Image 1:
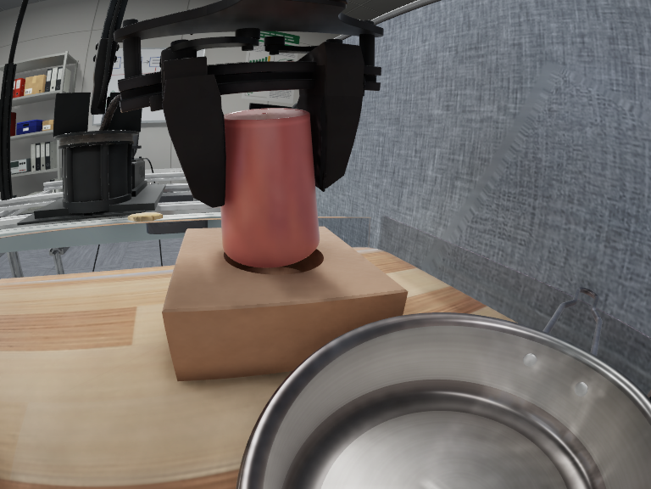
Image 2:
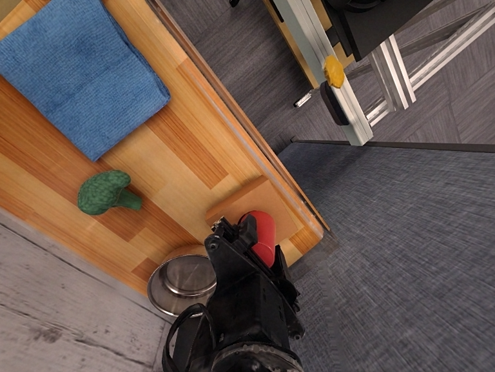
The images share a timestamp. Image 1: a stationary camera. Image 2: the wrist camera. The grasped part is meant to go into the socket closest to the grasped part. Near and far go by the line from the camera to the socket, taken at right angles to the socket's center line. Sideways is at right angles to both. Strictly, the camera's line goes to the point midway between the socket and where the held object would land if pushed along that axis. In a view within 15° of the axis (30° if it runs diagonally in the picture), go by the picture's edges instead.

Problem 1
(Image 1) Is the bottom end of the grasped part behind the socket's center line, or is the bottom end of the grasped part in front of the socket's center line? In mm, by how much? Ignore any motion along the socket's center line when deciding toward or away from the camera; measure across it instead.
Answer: 3.5 mm behind
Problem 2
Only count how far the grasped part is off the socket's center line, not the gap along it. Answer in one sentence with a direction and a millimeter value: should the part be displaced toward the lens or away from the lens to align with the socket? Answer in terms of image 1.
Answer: It should be displaced 3.5 mm toward the lens.
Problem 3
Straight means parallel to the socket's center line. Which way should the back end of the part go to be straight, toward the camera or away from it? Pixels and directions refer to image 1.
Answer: Away from the camera, by 14°.
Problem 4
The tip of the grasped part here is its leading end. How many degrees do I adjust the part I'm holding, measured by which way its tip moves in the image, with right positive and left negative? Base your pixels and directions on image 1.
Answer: -5°
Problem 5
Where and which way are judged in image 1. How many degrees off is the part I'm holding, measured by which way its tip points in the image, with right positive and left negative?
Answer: 5°
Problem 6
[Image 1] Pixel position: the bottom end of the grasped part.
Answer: (270, 238)
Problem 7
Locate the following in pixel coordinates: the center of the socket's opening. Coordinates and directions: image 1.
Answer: (273, 254)
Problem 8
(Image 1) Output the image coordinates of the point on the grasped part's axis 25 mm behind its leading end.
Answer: (267, 184)
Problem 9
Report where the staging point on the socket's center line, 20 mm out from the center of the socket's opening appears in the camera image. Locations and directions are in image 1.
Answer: (275, 207)
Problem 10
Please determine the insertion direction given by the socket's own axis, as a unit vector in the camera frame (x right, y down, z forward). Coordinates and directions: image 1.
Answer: [-0.09, 0.95, 0.31]
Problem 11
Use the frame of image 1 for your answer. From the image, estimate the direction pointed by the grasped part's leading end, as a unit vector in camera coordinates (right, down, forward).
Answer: [-0.03, 0.84, 0.54]
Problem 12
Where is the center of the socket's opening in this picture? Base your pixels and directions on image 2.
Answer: (254, 226)
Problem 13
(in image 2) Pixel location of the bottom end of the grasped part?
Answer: (257, 227)
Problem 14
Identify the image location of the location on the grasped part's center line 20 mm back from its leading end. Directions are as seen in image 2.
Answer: (257, 236)
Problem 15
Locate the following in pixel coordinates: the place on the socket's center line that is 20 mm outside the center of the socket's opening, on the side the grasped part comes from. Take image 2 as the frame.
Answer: (258, 236)
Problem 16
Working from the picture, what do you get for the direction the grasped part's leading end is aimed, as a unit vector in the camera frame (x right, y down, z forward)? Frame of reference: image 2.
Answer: [0.09, -0.28, 0.96]
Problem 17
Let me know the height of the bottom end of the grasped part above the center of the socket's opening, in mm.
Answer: 5.8
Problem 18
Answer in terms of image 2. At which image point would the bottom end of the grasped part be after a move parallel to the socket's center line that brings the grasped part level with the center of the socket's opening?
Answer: (256, 224)
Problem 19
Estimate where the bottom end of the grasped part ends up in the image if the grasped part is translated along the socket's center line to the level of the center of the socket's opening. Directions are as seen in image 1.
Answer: (270, 251)
